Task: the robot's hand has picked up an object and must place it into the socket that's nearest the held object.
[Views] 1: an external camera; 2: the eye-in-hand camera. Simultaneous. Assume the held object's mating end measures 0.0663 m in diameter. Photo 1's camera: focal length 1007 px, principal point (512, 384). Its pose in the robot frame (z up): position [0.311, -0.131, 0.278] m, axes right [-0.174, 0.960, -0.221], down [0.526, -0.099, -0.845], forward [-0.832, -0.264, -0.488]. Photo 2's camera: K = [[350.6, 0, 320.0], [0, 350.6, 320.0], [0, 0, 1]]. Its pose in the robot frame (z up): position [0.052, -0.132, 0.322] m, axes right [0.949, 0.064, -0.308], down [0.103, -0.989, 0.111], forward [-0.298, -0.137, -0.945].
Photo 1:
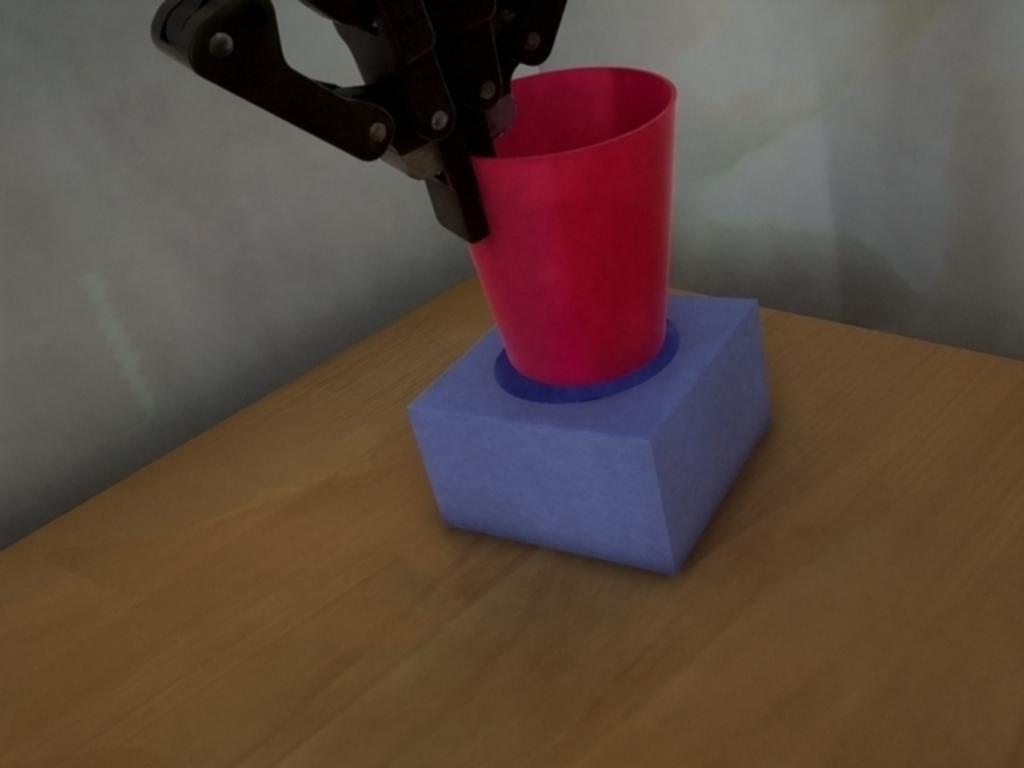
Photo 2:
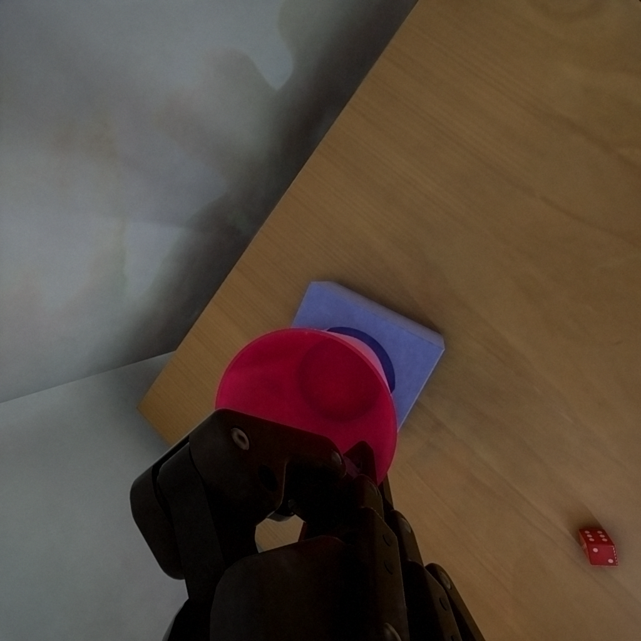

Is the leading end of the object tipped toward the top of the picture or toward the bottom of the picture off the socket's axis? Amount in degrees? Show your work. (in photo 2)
Leading end at (339, 378)
50 mm back along its center line: (320, 399)
If it were straight, that would be at (314, 404)
The difference has a component of 5.7 px toward the top of the picture
At about 1.92 px/mm, that's 5.7 / 1.92 = 3.0 mm
Its back end leans asin(3.0 / 50) = 3° that way, so its leading end points toward the bottom of the picture
Answer: down, 3°

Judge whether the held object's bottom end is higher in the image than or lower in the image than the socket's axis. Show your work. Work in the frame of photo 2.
Leading end at (339, 378), socket at (342, 378)
Gap along the axis ≈ 4.0 mm
Pushed straight in, it lands at (341, 376)
Its miss has a component of 1.2 px toward the top of the picture
Scale that way ≈ 1.5 px/mm
Offset = 1.2 / 1.5 = 0.8 mm
Answer: higher

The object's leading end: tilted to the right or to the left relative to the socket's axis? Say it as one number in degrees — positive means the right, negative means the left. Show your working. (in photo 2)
Leading end at (339, 378)
50 mm back along its center line: (320, 399)
If it were straight, that would be at (314, 404)
The difference has a component of 5.8 px to the right
At about 1.9 px/mm, that's 5.8 / 1.9 = 3.1 mm
Its back end leans asin(3.1 / 50) = 4° that way, so its leading end points to the left
Answer: -4
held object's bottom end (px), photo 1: (585, 340)
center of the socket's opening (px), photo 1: (585, 351)
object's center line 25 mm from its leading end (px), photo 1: (576, 278)
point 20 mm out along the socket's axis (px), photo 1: (574, 302)
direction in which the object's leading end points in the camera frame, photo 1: [0.17, 0.82, 0.55]
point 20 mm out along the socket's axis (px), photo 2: (334, 387)
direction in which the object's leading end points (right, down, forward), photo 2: [0.25, -0.05, 0.97]
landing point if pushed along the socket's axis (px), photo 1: (587, 350)

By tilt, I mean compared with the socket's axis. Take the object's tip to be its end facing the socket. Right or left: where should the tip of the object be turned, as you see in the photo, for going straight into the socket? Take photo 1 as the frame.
right

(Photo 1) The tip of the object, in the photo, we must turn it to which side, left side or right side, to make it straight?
right
